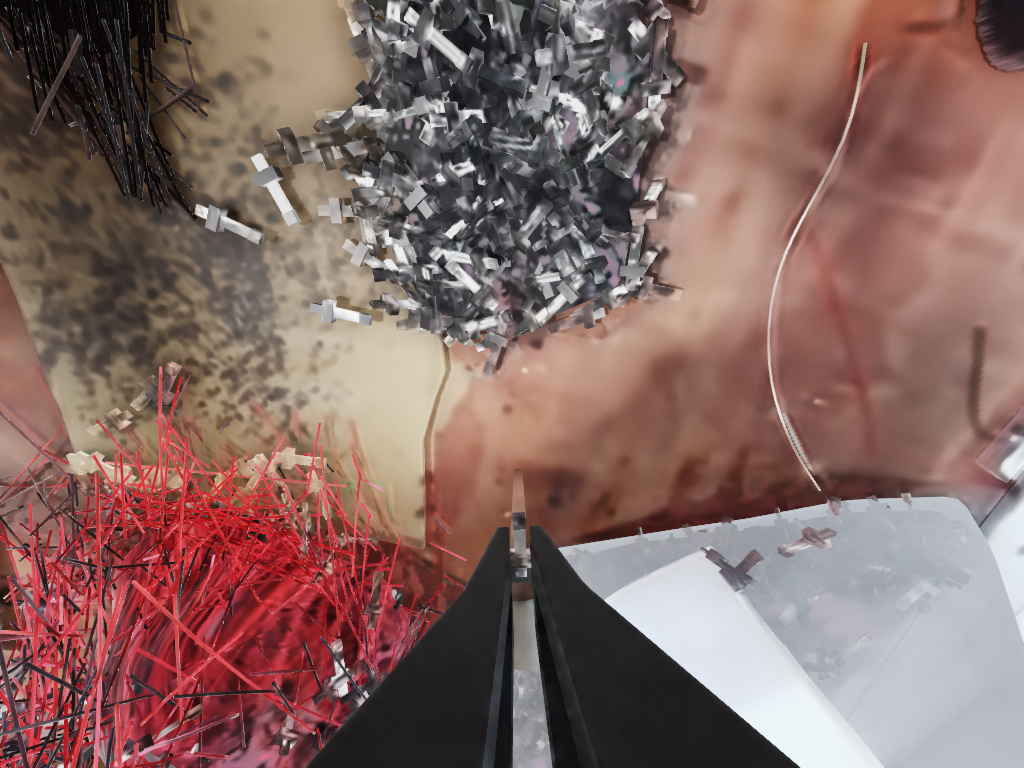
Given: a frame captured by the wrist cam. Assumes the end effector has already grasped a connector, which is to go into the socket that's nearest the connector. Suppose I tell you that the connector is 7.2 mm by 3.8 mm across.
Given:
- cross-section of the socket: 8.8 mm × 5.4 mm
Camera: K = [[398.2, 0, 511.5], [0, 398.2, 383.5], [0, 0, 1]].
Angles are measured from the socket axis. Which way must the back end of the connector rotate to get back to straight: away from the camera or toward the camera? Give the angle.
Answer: Toward the camera, 2°

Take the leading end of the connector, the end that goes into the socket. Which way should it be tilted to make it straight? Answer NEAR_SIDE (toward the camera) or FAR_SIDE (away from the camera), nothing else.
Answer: FAR_SIDE

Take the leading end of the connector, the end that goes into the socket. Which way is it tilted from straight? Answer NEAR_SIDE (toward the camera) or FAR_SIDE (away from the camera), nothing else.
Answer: NEAR_SIDE

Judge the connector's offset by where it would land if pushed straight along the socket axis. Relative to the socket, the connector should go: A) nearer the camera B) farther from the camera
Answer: B

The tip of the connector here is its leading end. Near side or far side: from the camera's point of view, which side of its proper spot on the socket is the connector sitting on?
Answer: Near side
